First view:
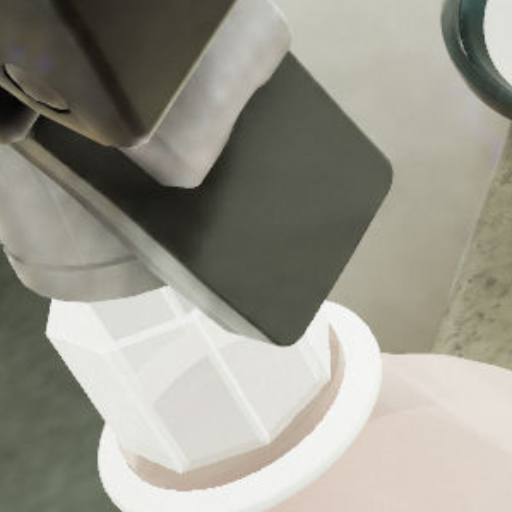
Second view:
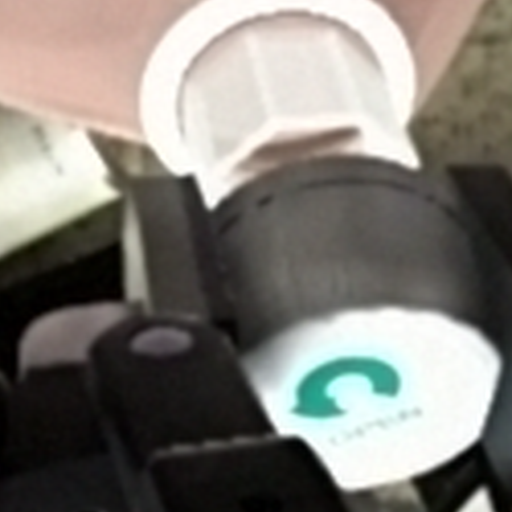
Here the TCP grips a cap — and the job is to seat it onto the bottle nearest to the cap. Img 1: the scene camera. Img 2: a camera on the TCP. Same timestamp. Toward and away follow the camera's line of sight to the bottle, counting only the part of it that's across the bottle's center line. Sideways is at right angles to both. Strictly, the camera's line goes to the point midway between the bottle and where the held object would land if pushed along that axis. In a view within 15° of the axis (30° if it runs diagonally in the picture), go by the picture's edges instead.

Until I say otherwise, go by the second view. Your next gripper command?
Tilt the cap's back end 4° right and 4° closer to the camera, pivoting on its leading end. Shift the cap 4.7 mm closer to the camera. Then guide it straight on.
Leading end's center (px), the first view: (158, 204)
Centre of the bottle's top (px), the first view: (154, 264)
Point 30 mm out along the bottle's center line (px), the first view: (5, 26)
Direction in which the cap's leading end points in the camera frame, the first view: [0.29, 0.81, 0.51]
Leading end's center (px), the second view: (326, 258)
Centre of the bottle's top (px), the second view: (310, 205)
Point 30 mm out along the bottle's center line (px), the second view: (368, 402)
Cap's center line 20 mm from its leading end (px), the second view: (354, 401)
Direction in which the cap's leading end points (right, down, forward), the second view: [-0.01, -0.65, 0.76]
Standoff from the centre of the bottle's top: 3.8 mm
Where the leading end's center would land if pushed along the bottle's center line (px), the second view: (320, 236)
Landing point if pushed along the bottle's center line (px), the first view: (175, 232)
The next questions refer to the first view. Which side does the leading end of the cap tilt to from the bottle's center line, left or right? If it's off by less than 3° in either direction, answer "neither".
Left
